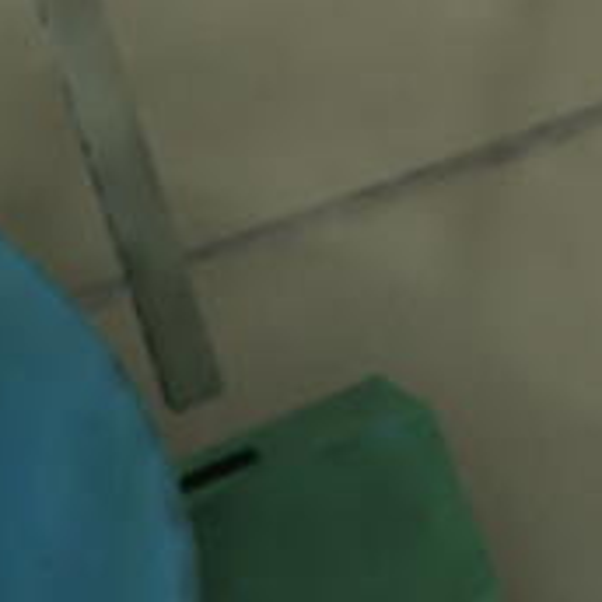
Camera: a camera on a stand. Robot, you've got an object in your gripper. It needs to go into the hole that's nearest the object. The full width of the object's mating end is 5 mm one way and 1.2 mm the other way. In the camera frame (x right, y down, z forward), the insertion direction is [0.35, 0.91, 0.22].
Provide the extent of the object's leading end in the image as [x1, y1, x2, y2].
[168, 388, 227, 416]
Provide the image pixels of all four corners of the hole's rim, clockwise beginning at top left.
[152, 489], [252, 445], [267, 457], [166, 501]
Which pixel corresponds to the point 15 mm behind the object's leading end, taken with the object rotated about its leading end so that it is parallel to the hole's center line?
[130, 229]
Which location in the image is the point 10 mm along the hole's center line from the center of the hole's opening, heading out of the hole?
[165, 359]
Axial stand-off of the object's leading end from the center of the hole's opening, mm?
5 mm
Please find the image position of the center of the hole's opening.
[209, 473]
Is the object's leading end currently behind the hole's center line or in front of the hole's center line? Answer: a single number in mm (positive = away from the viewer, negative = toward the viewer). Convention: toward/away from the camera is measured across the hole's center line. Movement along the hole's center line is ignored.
1
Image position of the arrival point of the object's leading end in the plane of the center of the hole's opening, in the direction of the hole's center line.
[222, 464]
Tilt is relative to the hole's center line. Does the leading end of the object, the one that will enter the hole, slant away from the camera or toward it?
away
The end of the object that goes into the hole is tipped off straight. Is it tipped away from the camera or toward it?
away
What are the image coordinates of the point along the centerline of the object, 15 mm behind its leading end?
[145, 231]
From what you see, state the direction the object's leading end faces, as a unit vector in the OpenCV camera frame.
[0.28, 0.90, 0.34]
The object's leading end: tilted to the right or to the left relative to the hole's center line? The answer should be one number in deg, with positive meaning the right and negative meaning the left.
-3.7
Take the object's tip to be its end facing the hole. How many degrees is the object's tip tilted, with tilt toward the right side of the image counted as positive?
-3.7°
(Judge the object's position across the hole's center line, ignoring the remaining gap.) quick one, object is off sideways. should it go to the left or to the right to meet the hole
to the left
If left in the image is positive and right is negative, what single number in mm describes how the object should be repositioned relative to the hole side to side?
+1 mm
